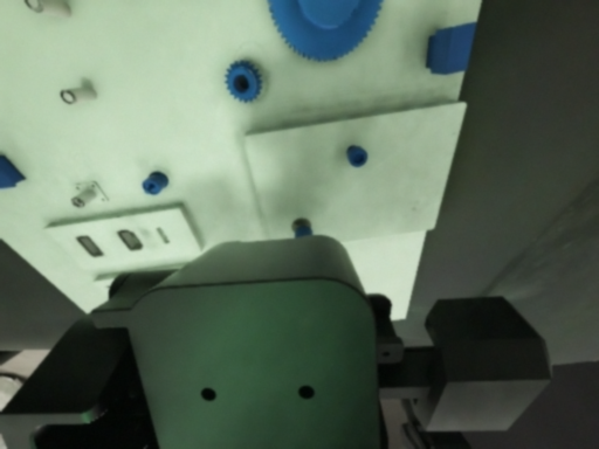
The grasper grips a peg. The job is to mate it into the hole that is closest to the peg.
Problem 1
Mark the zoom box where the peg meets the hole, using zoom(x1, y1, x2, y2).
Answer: zoom(250, 160, 370, 280)
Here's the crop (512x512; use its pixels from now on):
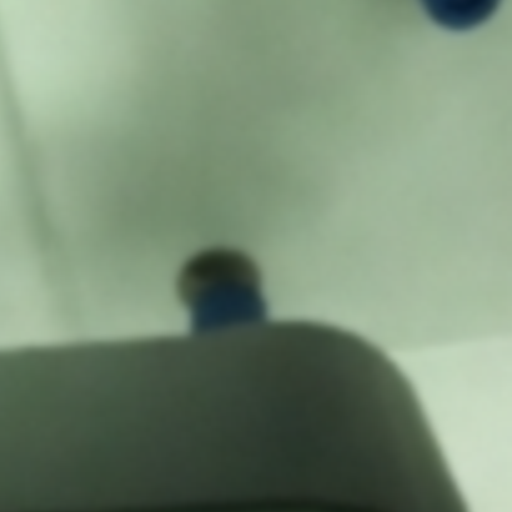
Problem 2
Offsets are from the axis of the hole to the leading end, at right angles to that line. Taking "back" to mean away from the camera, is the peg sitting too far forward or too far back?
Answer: too far back
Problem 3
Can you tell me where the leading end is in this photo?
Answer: (229, 310)
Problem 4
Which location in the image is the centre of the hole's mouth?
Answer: (219, 284)
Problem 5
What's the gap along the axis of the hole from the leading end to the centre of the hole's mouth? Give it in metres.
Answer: 0.003 m
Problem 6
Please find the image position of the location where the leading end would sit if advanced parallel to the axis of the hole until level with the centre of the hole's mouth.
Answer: (227, 300)
